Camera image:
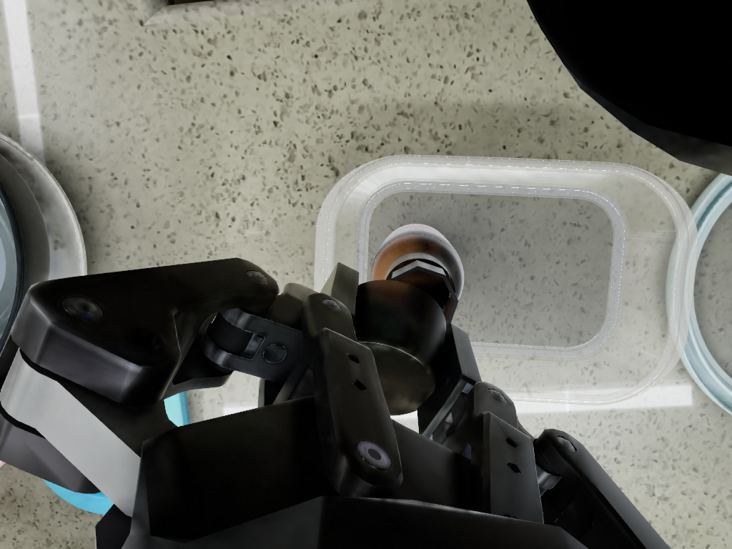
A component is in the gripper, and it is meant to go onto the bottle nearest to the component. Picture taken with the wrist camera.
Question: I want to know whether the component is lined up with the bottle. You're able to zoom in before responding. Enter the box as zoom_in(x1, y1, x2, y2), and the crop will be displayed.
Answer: zoom_in(290, 210, 500, 420)
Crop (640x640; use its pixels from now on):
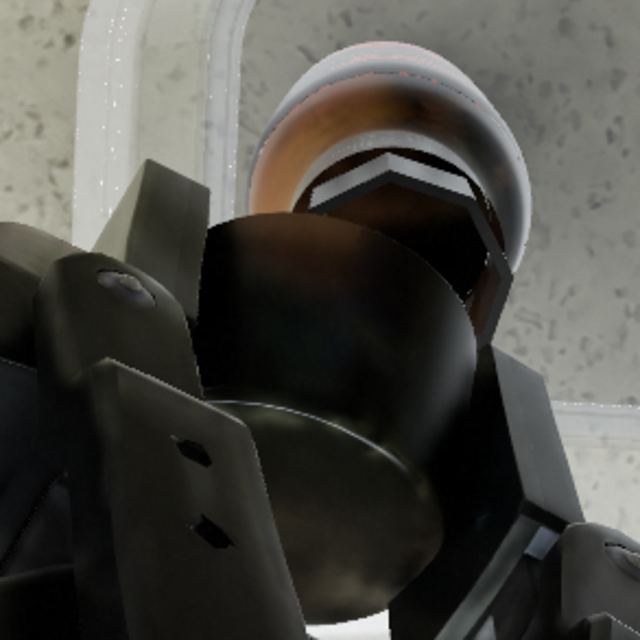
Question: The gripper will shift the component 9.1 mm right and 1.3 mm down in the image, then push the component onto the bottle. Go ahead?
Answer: Not yet. Tilt the component's back end 10 degrees right and 33 degrees up in the image, pivoting on its leading end. Then make that move, and push it straight on.
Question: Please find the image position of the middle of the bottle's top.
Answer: (396, 285)
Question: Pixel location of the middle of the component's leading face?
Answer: (312, 334)
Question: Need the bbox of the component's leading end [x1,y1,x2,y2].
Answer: [154, 208, 476, 446]
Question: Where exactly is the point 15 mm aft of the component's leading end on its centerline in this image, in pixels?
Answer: (282, 442)
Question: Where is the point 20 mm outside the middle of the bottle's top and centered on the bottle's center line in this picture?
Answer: (399, 316)
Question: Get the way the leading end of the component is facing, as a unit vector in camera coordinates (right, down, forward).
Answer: [0.23, -0.64, 0.73]
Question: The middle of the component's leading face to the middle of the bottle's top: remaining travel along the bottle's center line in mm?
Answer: Can't tell exactly when looking along the axis: probably 32 to 56 mm. A look from the side would settle it.
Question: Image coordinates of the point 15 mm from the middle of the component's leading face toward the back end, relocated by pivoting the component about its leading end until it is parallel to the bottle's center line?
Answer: (308, 365)
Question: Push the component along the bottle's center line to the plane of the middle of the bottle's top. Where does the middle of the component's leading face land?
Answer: (322, 273)
